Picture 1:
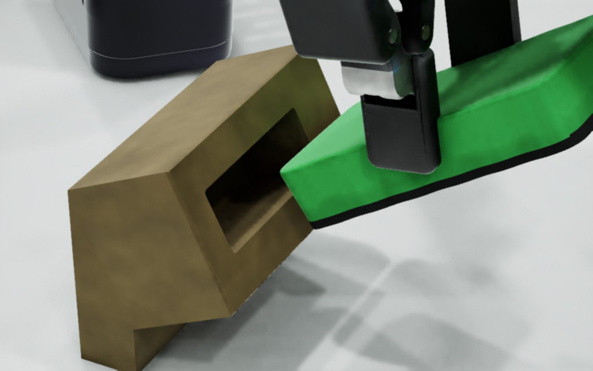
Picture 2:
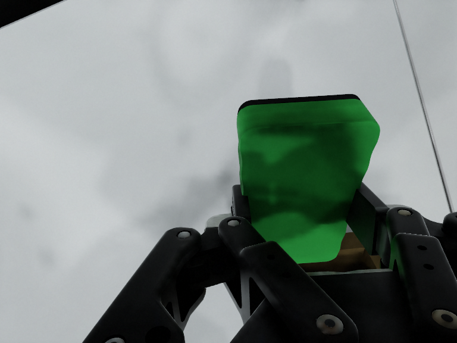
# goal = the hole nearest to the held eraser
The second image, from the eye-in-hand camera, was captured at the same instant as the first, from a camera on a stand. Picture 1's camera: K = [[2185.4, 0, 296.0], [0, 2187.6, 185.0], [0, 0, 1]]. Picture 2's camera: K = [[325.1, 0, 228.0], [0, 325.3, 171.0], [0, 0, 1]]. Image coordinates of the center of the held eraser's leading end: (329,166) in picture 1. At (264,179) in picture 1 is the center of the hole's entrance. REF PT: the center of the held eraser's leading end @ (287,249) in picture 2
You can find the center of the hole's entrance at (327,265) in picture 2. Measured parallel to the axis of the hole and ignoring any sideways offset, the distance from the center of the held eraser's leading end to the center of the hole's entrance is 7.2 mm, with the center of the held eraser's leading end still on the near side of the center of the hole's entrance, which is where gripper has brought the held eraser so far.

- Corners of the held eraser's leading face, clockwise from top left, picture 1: (275,171), (351,104), (381,161), (307,231)
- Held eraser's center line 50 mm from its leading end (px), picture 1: (455,123)
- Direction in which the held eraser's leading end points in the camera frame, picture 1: [-0.74, 0.25, 0.63]
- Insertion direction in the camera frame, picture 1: [-0.80, 0.14, 0.59]
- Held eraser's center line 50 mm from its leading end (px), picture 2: (294,196)
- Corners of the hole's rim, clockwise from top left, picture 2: (278,255), (365,247), (380,276), (285,285)
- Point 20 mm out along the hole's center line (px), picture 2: (331,243)
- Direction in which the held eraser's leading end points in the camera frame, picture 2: [0.05, 0.72, 0.70]
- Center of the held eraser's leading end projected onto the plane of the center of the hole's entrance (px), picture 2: (286,257)
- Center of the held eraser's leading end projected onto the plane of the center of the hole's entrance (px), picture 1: (311,169)

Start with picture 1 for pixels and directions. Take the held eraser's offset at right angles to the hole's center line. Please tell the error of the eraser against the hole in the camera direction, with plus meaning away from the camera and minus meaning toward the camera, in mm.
+25 mm

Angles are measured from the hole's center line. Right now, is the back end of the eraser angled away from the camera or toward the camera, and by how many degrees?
Toward the camera, 3 degrees

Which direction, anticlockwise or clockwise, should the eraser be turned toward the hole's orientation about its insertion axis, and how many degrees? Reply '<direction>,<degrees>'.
anticlockwise,2

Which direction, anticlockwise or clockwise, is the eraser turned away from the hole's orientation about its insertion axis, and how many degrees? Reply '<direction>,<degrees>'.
clockwise,2
